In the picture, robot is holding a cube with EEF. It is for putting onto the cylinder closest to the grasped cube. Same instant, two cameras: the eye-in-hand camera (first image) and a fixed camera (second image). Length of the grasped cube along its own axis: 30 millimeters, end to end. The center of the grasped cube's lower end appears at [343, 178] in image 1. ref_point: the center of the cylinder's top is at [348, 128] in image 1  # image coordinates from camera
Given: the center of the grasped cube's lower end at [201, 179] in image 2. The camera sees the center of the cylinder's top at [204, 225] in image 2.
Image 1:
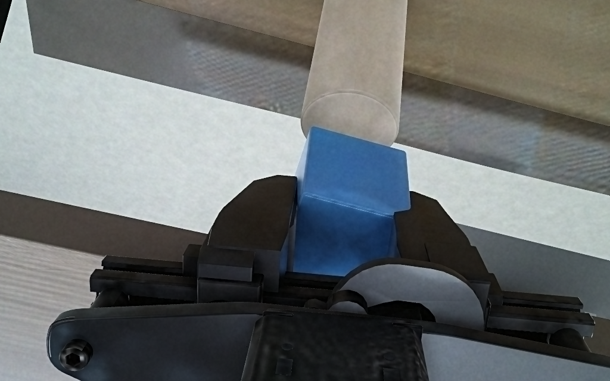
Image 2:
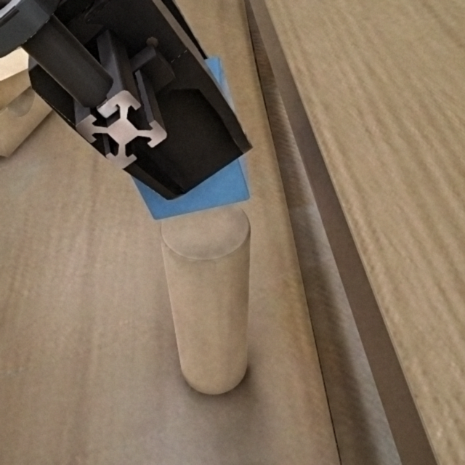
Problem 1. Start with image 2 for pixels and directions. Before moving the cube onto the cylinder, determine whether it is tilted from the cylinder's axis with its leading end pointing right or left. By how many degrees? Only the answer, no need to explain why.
Right, 14 degrees

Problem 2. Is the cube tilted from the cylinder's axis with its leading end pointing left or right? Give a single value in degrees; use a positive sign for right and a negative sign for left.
14

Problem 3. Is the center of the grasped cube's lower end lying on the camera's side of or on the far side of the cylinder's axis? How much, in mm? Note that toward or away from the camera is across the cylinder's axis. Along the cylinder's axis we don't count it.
0 mm

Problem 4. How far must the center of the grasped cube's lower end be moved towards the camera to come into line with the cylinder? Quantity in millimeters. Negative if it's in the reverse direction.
0

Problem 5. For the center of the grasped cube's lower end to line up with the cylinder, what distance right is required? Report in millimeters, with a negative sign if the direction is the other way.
0

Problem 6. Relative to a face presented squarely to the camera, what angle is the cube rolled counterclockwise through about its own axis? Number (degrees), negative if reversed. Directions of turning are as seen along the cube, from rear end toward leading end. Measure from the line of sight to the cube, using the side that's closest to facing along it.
-14
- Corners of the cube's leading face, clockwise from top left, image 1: [311, 124], [407, 150], [373, 226], [285, 203]
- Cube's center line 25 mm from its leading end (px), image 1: [341, 236]
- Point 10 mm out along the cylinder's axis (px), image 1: [345, 153]
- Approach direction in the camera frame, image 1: [0.14, -0.77, 0.63]
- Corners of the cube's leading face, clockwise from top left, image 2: [158, 160], [244, 140], [251, 200], [153, 221]
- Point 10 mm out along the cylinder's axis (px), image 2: [203, 203]
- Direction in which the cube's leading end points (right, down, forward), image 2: [0.25, 0.65, 0.72]
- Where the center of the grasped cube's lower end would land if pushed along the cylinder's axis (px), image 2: [204, 224]
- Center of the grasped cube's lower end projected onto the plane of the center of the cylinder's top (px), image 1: [350, 128]
